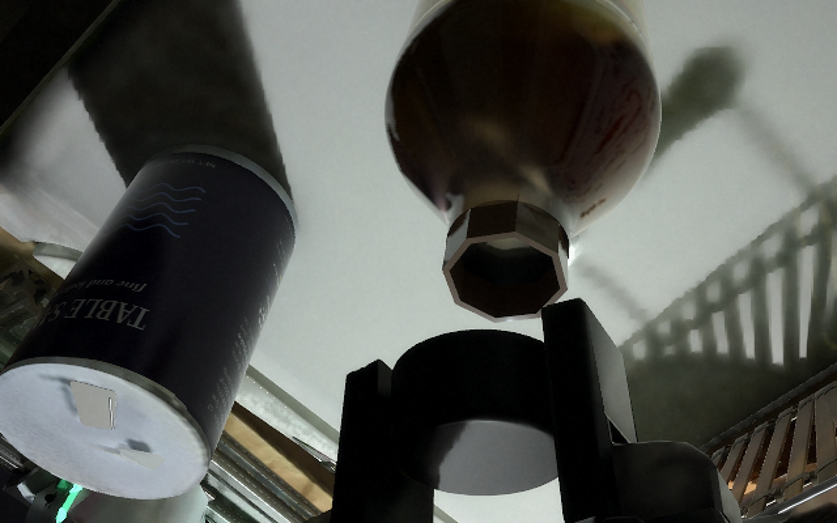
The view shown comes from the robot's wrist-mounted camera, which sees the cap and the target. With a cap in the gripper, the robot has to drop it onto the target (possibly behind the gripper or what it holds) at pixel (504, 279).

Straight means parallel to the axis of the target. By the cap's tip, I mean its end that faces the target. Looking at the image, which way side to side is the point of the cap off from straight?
Left

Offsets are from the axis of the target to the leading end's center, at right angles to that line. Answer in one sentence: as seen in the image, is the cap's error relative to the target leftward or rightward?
Its error is leftward.

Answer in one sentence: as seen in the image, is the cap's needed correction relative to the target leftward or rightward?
Its needed correction is rightward.

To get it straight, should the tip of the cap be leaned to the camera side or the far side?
Lean it 9° to the far side.

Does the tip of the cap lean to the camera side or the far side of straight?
It leans to the camera side, by 9°.

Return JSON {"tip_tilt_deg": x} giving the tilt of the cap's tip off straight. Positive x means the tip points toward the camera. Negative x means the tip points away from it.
{"tip_tilt_deg": 9}

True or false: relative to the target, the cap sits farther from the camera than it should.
False

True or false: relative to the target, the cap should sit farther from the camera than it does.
True
